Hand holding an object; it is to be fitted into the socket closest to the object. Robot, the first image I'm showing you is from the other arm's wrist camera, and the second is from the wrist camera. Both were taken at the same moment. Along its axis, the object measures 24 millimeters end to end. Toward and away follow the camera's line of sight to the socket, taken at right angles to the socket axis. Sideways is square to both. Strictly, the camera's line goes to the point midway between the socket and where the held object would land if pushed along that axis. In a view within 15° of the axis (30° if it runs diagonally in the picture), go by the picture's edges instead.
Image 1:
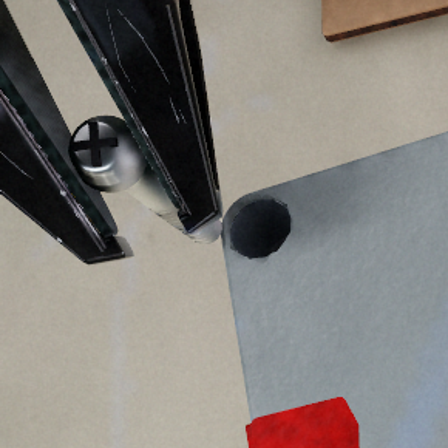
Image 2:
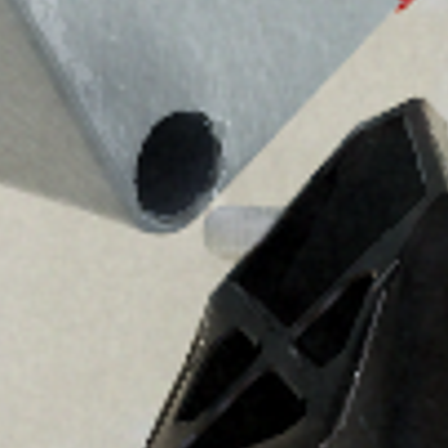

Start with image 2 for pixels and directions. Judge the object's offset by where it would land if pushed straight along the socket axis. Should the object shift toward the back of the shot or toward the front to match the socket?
Toward the front
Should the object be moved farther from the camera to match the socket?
No
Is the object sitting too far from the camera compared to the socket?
Yes
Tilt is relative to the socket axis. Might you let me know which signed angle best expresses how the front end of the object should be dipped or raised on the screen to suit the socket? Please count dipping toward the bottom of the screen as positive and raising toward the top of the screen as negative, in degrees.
-12°
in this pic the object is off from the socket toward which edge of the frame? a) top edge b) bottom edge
b
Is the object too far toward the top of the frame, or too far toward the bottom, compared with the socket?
Too far toward the bottom
